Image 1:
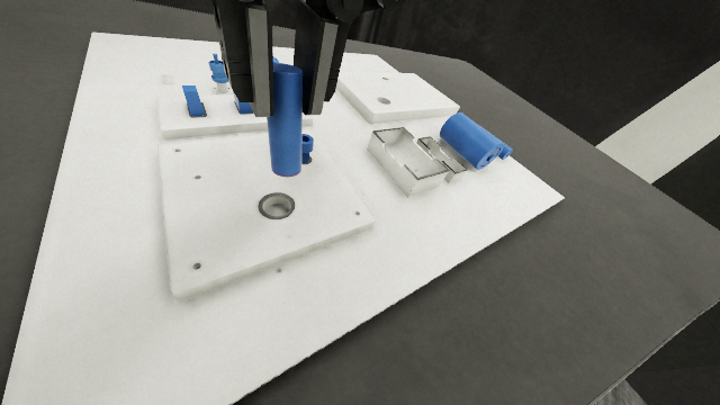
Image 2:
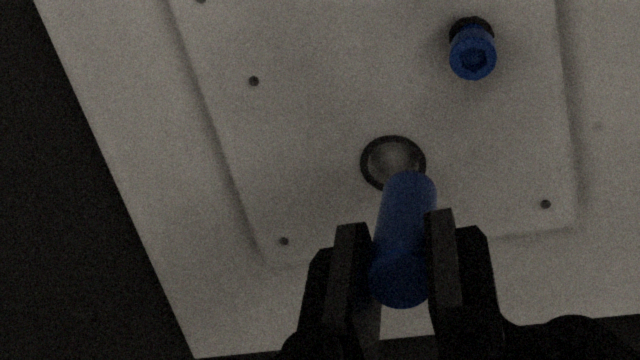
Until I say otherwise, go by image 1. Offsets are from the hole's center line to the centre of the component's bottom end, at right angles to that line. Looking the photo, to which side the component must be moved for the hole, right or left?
Left
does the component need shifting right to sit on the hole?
no
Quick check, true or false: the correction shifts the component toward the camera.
True
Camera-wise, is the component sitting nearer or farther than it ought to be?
farther
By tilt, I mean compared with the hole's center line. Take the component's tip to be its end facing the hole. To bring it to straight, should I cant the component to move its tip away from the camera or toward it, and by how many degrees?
Tip away from the camera, 8°
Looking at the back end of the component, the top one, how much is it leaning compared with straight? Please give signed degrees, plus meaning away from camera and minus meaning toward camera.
+8°
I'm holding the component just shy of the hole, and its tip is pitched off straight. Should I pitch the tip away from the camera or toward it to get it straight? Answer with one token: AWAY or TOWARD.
AWAY
